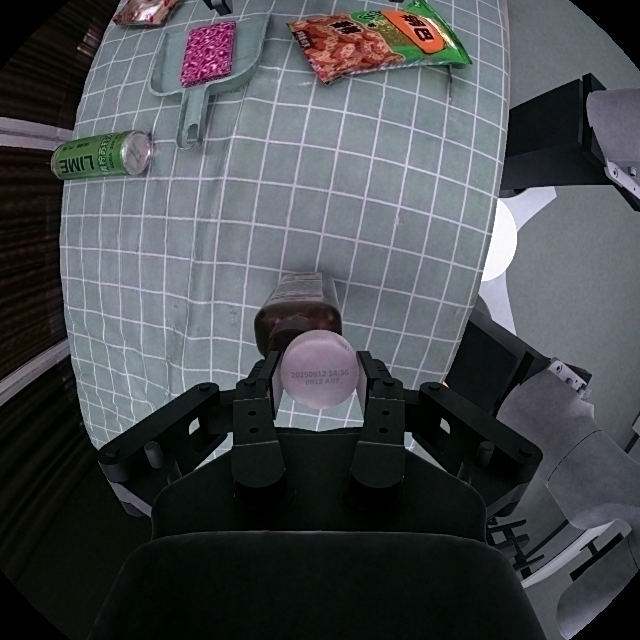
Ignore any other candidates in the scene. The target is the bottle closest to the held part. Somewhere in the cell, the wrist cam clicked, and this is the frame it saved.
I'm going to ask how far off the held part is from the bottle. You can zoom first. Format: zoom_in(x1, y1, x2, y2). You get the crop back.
zoom_in(240, 260, 420, 440)
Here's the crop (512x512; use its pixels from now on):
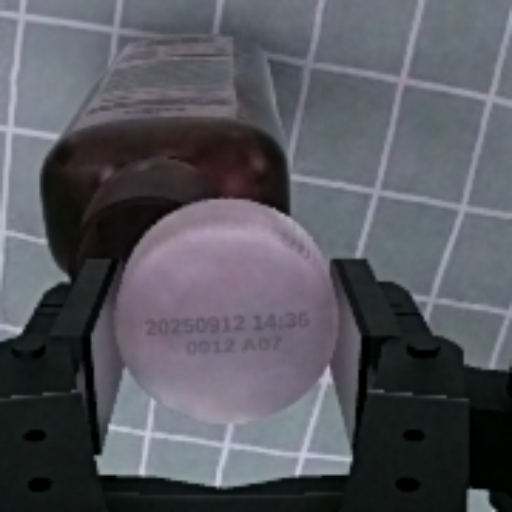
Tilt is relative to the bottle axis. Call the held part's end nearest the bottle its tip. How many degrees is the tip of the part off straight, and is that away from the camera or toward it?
5.9°, away from the camera
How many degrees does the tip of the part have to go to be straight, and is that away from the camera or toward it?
5.9°, toward the camera
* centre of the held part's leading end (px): (226, 298)
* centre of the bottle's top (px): (150, 273)
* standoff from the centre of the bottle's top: 7.4 mm
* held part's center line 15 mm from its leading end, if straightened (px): (226, 338)
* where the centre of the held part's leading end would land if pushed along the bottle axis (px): (226, 281)
